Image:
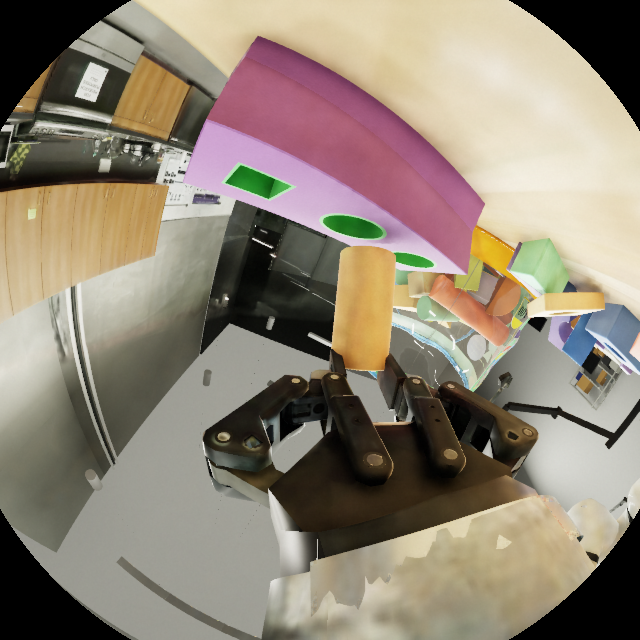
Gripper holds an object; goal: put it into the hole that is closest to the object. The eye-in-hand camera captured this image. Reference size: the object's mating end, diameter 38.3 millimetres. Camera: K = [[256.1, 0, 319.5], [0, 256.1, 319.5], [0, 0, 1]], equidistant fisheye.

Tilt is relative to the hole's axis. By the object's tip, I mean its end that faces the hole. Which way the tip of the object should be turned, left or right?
It should be turned to the right.

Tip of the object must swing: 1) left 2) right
2

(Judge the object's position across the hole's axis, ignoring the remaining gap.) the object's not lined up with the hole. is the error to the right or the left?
to the right

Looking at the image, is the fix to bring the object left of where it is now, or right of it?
The fix is to bring it left.

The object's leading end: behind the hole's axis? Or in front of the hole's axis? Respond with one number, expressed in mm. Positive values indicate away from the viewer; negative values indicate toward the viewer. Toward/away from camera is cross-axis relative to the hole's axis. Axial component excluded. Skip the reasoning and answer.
6.7

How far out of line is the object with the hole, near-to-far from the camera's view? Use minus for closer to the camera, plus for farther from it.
+6.7 mm

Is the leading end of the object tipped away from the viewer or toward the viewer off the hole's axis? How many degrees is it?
4° away

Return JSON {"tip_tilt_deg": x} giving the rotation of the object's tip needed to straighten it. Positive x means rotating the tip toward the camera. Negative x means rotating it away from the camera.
{"tip_tilt_deg": 4}

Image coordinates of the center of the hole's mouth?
[352, 227]

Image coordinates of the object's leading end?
[368, 254]

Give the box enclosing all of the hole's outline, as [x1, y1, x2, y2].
[322, 215, 382, 238]

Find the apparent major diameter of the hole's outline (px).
61

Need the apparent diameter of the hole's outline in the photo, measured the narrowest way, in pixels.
20

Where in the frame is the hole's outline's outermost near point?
[353, 216]

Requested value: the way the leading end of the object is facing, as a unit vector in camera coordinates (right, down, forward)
[0.09, -1.00, 0.03]

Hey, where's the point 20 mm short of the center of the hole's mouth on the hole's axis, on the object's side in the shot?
[346, 256]

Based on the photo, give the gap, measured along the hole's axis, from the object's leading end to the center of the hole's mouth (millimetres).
14.0

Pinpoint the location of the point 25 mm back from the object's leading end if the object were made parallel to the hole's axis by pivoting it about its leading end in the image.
[360, 289]

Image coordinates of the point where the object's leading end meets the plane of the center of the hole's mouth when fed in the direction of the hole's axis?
[372, 235]
